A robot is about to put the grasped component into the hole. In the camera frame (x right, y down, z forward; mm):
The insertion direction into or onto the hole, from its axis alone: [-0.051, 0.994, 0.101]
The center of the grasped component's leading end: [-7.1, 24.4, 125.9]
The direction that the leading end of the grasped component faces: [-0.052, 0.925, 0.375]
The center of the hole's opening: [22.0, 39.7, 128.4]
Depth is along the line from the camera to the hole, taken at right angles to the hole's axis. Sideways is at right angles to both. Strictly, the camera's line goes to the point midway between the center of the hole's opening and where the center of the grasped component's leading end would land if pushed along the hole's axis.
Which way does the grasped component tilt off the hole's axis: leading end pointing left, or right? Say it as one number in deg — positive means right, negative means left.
-1

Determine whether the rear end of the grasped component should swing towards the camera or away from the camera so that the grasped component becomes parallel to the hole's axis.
away

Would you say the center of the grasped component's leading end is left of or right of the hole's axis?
left

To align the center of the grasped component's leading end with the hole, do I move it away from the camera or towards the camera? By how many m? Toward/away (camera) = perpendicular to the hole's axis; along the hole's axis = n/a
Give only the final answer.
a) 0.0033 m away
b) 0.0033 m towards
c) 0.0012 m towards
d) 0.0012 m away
a
